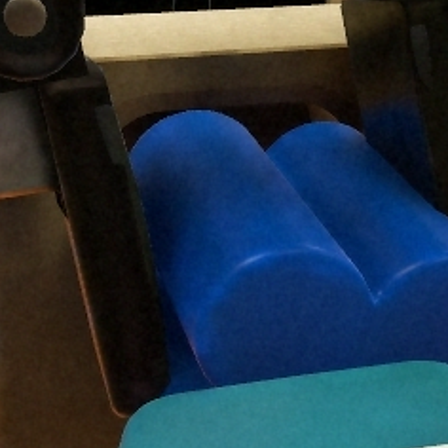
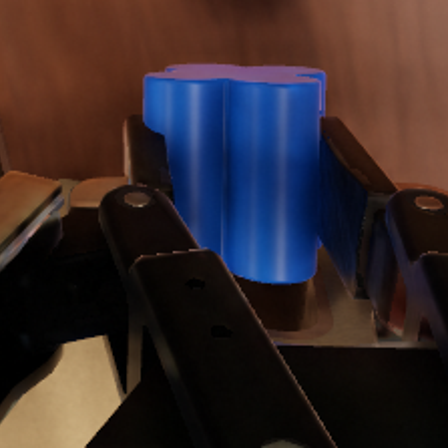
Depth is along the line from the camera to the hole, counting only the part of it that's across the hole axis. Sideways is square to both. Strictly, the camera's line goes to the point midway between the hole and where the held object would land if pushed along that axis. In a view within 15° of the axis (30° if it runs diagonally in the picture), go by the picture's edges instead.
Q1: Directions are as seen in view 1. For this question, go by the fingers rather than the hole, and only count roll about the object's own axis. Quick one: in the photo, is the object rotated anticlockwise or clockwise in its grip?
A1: It's rotated clockwise in its grip.
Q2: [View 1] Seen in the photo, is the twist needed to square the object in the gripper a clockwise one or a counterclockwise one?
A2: It's a counterclockwise twist.
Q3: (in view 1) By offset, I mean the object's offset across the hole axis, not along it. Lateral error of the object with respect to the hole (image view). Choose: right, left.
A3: Right
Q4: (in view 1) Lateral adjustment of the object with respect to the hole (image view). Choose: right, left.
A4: Left
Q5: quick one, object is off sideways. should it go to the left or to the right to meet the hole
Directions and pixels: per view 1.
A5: to the left
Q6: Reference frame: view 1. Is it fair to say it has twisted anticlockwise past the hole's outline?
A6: No
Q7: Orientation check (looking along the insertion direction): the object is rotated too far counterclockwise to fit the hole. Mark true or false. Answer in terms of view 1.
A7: False
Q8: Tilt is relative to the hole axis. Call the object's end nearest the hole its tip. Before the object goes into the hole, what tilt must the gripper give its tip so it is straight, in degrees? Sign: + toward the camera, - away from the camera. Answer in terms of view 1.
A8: -10°
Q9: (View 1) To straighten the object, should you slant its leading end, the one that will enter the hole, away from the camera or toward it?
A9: away
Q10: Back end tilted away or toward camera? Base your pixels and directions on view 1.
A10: away
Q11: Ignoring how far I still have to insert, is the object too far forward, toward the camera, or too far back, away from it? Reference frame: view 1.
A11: It's too far forward.
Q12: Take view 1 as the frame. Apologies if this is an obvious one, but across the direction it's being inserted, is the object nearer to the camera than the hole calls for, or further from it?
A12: nearer
